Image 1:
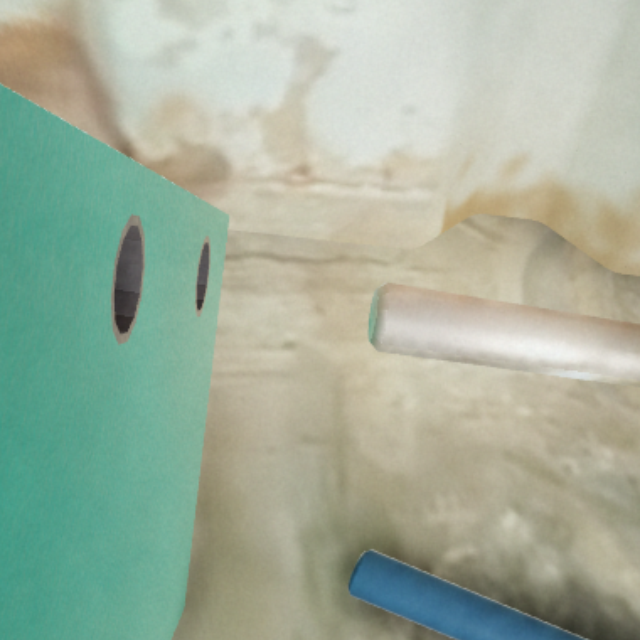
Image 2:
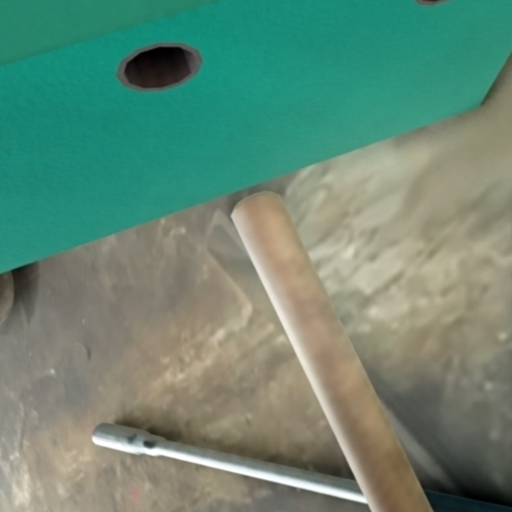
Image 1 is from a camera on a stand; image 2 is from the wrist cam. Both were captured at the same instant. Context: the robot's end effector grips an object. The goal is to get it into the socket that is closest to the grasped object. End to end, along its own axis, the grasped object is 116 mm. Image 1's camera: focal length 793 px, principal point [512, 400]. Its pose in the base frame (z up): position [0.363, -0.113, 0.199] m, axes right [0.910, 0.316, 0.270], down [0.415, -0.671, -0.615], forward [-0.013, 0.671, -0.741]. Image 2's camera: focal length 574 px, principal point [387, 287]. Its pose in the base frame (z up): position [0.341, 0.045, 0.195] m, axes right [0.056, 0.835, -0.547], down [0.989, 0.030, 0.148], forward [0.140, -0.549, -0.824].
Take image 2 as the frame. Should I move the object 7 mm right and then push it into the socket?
Not yet. That move goes the wrong way. Tilt the object's tail end 4.4° left, pivoting on its leading end. Move the object 7 mm left. Then push it straight in.
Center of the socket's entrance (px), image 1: [129, 280]
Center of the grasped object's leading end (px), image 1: [372, 315]
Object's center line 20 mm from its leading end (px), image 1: [506, 335]
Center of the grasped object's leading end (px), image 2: [253, 201]
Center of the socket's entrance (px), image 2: [160, 68]
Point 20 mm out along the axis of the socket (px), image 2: [197, 163]
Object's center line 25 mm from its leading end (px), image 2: [310, 320]
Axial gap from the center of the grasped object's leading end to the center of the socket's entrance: 30 mm
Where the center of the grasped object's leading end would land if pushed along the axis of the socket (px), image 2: [197, 57]
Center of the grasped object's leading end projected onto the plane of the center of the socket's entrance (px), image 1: [142, 280]
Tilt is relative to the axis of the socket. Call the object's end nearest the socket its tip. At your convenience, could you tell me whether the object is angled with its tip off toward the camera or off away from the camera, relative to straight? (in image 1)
Toward
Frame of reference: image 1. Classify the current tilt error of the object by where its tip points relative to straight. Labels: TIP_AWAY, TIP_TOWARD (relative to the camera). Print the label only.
TIP_TOWARD
